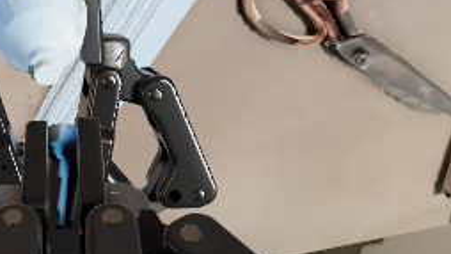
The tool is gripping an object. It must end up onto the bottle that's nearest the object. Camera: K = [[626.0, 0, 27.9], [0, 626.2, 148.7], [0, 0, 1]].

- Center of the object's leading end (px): x=62, y=134
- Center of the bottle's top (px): x=47, y=75
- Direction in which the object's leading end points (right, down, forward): [0.06, -0.85, 0.53]
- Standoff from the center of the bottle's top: 31 mm
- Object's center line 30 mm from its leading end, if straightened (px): x=75, y=208
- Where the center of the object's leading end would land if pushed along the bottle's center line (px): x=52, y=74

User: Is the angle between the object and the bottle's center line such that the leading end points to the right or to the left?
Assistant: Right

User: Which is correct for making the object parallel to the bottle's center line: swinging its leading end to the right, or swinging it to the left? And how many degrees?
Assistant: Left, 10 degrees

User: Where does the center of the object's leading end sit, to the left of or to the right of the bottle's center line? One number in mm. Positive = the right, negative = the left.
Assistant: 2

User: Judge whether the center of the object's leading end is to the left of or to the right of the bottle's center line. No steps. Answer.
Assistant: Right

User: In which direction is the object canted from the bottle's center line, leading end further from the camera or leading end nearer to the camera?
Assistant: Nearer

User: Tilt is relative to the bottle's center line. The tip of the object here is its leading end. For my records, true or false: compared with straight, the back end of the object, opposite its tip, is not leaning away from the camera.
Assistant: False
